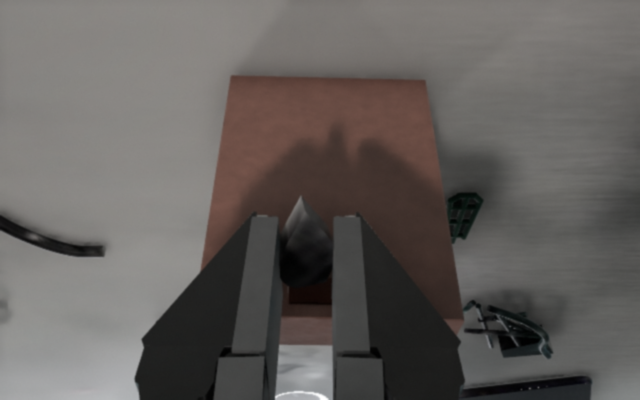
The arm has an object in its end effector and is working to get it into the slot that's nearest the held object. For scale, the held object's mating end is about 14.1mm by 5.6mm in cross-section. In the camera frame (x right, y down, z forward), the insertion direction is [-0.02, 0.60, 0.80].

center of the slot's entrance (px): [318, 290]
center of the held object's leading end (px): [305, 278]
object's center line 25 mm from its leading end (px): [306, 203]
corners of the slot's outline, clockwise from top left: [288, 276], [348, 278], [349, 305], [286, 304]
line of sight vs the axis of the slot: 28°
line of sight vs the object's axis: 41°
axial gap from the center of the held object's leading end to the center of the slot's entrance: 12.0 mm
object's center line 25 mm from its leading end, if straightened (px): [305, 221]
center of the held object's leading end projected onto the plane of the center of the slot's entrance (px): [304, 300]
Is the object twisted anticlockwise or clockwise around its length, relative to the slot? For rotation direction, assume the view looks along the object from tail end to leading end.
anticlockwise
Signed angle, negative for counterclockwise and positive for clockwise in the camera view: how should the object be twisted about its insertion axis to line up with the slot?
11°
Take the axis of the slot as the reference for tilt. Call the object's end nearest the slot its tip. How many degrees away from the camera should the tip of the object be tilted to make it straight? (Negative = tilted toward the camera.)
12°
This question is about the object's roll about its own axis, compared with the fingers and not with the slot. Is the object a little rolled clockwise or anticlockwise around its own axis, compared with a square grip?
anticlockwise
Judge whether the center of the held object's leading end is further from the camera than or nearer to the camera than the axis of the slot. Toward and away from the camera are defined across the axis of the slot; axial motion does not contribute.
nearer
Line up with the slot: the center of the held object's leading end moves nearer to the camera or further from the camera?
further
